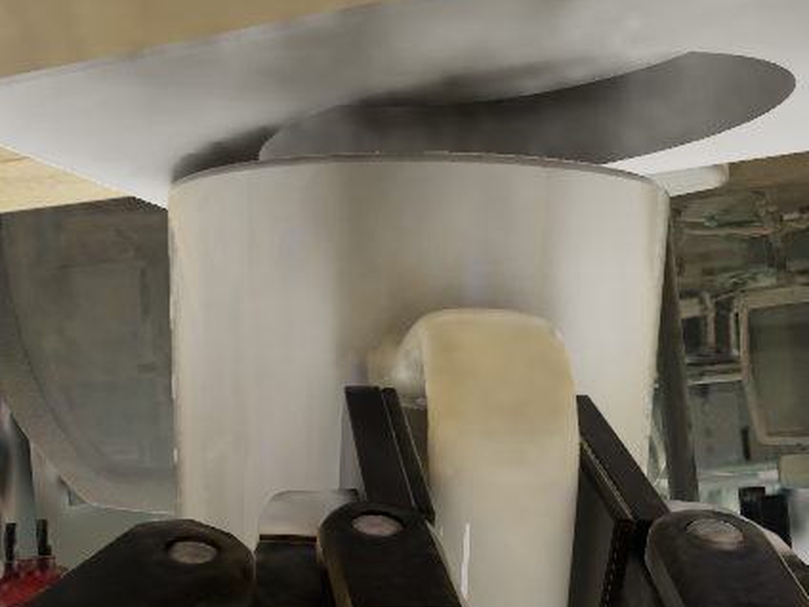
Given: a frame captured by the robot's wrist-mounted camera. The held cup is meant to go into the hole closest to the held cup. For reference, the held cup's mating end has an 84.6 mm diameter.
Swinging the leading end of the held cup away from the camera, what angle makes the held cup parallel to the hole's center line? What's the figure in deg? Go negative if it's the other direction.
1

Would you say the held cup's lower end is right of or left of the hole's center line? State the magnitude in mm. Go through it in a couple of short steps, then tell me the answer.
Leading end at x=411, y=195, hole at x=514, y=132
Gap along the axis ≈ 7.2 mm
Pushed straight in, it lands at x=407, y=154
Its miss has a component of 108.7 px left
Scale that way ≈ 6.07 px/mm
Offset = 108.7 / 6.07 = 17.9 mm
So: 17.9 mm left

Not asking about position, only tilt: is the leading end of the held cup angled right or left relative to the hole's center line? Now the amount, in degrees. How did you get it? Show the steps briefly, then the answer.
Leading end at x=411, y=195
30 mm back along its center line: x=406, y=369
If it were straight, that would be at x=427, y=368
The difference has a component of 21.3 px left
At about 5.91 px/mm, that's 21.3 / 5.91 = 3.6 mm
Its rear end leans asin(3.6 / 30) = 7° that way, so its leading end points right
So: 7° right

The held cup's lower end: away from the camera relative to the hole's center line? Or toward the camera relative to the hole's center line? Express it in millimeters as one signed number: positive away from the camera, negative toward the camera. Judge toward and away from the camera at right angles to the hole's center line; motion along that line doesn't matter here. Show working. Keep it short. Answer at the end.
Leading end at x=411, y=195, hole at x=514, y=132
Gap along the axis ≈ 7.2 mm
Pushed straight in, it lands at x=407, y=154
Its miss has a component of 6.9 px away from the camera
Scale that way ≈ 1.24 px/mm
Offset = 6.9 / 1.24 = 5.6 mm
So: 5.6
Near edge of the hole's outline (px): x=521, y=63
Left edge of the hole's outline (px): x=260, y=166
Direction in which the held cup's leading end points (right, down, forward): [0.03, -1.00, 0.01]
